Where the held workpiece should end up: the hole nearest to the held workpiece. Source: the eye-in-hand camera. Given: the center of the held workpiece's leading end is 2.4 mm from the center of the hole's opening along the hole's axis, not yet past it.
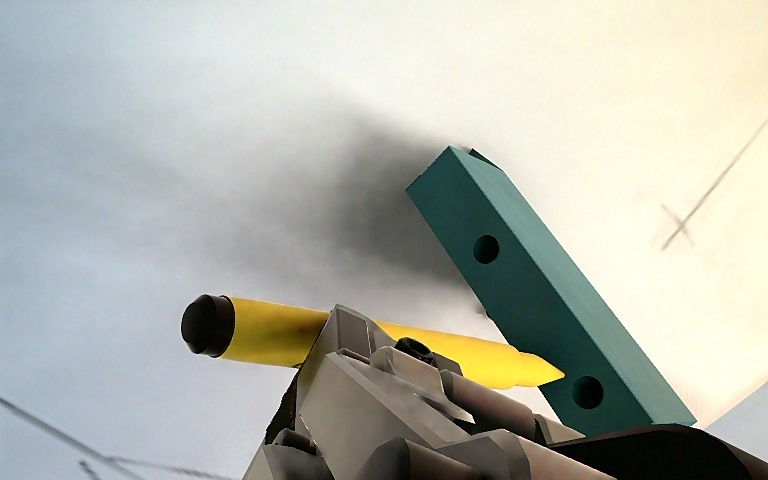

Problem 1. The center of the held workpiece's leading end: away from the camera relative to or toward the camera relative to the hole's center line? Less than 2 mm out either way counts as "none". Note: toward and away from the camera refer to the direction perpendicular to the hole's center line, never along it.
away

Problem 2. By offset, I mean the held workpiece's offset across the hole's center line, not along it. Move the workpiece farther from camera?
No

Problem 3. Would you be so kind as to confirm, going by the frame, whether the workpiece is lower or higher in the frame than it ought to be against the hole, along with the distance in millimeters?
Higher, 3.7 mm

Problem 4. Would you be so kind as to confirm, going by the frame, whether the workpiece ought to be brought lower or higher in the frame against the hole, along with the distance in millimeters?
Lower, 3.7 mm

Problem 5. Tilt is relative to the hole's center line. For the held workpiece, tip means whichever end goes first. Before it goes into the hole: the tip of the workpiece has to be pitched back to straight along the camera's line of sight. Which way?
Away from the lens

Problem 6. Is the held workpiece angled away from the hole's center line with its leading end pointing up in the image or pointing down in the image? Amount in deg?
down, 2°

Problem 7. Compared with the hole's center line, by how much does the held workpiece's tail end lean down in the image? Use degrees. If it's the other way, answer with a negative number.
-2

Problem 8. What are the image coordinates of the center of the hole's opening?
(587, 392)

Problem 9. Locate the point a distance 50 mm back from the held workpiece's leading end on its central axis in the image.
(414, 354)

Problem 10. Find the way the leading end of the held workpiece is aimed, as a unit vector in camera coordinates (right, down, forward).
[0.74, 0.19, 0.65]

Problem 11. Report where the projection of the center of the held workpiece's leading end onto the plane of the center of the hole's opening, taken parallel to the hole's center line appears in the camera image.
(568, 375)
